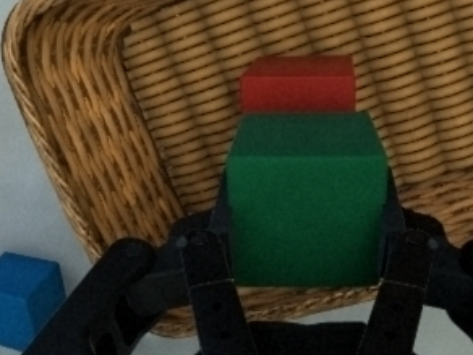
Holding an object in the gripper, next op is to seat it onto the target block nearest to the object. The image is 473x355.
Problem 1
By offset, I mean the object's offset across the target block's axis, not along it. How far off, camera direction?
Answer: 10 mm too far from the camera.

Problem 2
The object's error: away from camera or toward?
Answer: Away from the camera.

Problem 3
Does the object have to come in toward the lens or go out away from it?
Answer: in

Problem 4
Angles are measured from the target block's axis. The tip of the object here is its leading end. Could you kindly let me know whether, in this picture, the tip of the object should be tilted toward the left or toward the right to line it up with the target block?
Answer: The tip should be tilted toward the right.

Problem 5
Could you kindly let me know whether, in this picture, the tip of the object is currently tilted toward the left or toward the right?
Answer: The tip is tilted toward the left.

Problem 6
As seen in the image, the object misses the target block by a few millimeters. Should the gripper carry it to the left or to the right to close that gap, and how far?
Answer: To the left, 6 mm
